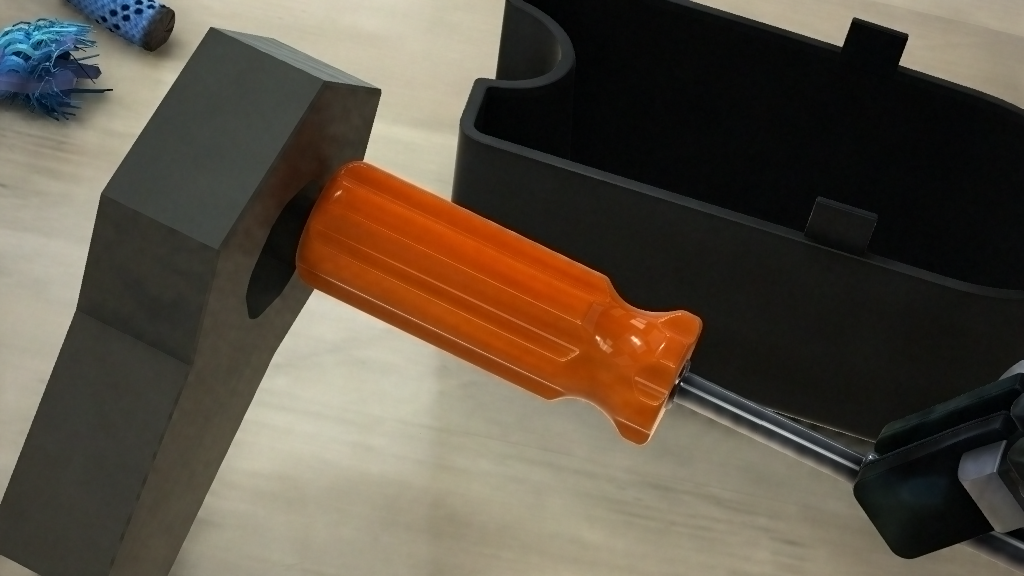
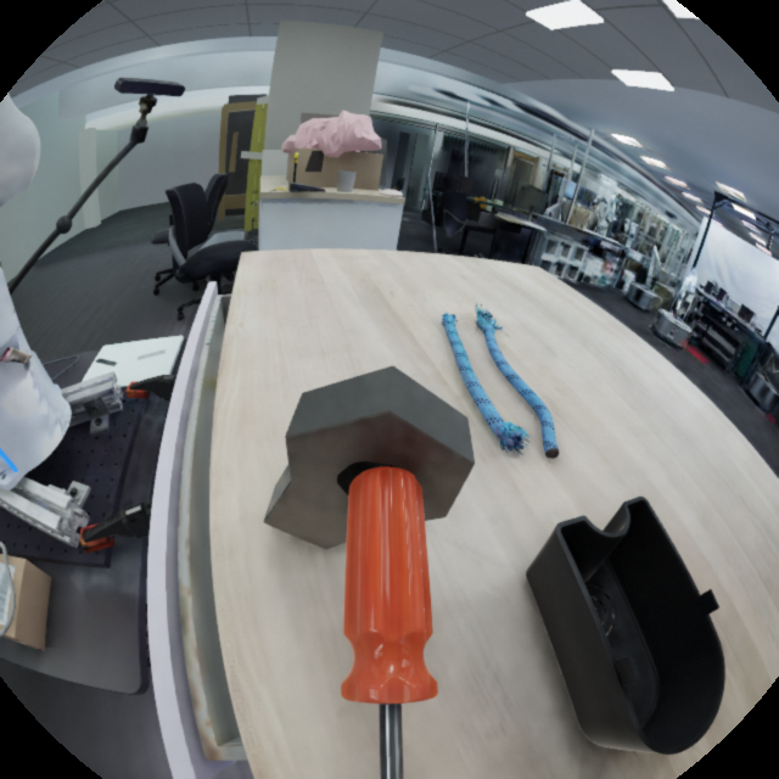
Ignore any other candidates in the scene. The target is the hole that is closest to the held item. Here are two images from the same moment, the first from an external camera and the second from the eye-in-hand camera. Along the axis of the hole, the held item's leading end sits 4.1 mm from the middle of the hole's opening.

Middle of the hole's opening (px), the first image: (283, 249)
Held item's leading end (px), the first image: (317, 214)
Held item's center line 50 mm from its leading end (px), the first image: (526, 313)
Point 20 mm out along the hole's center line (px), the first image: (364, 288)
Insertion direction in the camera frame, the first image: [-0.88, -0.42, 0.20]
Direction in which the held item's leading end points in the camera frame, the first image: [-0.90, -0.43, 0.09]
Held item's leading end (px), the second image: (385, 481)
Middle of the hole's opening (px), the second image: (374, 484)
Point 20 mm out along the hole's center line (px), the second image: (370, 524)
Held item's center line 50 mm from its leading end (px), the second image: (387, 601)
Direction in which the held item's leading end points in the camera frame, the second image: [-0.02, -0.68, 0.73]
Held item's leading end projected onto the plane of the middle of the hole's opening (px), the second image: (386, 473)
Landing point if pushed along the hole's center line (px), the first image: (300, 206)
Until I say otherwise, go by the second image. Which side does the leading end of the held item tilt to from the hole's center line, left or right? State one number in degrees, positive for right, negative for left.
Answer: -5
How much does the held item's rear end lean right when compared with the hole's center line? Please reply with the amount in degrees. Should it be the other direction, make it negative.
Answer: 5
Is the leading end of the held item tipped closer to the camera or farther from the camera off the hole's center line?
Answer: Closer
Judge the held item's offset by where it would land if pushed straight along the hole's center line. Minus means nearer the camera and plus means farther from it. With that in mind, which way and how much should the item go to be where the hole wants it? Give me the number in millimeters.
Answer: +9.4 mm
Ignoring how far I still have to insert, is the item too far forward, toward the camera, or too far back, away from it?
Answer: It's too far forward.
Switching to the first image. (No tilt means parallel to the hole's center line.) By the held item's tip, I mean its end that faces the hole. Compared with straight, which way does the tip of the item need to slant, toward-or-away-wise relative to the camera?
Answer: Away from the camera
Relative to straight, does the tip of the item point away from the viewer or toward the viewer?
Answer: toward
